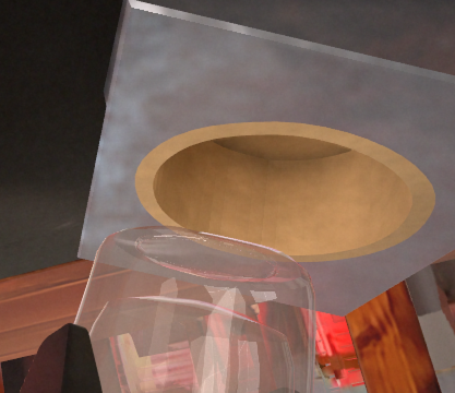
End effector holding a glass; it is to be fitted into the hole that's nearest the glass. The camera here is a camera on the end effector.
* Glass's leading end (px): (206, 255)
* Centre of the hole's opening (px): (275, 204)
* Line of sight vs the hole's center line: 62 degrees
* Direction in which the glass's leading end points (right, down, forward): [0.21, -0.92, 0.32]
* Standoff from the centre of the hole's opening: 14 mm
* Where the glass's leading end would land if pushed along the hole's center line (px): (214, 196)
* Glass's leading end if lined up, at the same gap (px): (269, 264)

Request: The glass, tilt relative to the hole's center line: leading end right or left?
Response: Right

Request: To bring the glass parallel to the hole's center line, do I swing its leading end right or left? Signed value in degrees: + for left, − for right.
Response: +3

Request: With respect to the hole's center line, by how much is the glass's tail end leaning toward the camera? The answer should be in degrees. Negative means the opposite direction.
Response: -8

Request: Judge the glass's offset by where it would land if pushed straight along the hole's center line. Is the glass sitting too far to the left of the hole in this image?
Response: Yes

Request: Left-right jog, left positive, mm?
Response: -13 mm
